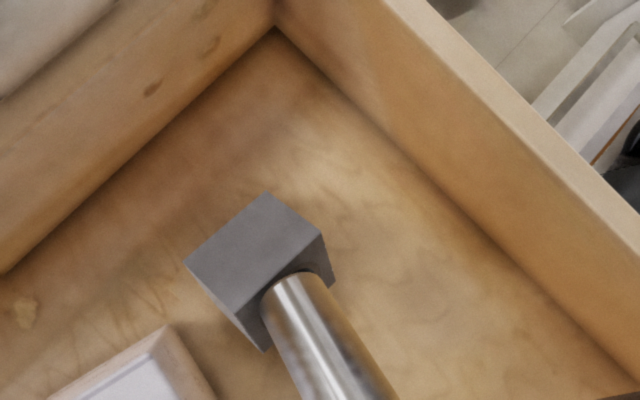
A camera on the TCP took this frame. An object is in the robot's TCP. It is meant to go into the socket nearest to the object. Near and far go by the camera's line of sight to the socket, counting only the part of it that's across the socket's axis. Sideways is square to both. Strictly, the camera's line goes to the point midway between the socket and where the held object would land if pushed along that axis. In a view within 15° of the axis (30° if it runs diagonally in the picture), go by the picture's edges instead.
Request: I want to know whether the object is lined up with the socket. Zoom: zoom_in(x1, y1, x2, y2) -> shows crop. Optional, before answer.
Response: zoom_in(170, 120, 450, 400)
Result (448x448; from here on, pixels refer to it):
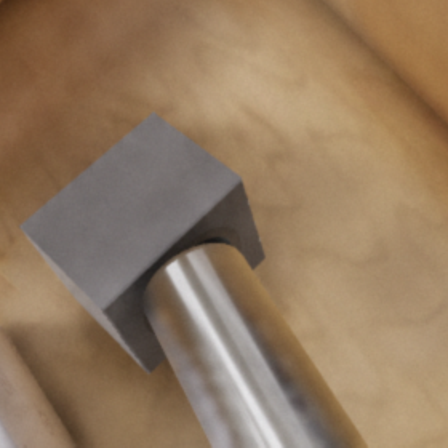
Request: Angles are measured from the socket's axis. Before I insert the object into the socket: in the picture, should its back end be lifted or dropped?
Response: Lifted
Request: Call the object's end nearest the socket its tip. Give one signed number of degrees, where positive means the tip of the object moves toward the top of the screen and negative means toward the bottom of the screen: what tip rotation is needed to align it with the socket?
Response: -15
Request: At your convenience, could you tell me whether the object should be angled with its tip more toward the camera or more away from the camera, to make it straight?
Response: Toward
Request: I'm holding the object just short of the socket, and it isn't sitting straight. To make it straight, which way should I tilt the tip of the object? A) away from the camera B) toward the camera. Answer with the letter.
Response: B
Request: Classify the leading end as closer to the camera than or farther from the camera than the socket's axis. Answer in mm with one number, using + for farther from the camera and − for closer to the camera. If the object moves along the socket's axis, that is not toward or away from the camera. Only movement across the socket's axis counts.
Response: -13.2
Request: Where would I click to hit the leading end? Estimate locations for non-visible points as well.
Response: [191, 280]
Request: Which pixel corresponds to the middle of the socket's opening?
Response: [194, 281]
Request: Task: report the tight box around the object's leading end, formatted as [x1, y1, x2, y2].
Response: [140, 239, 240, 318]
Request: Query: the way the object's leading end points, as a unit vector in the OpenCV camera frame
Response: [-0.46, -0.60, 0.65]
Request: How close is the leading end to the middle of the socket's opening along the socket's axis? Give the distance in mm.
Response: 6.1 mm
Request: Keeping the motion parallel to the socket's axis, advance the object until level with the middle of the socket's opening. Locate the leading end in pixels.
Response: [174, 264]
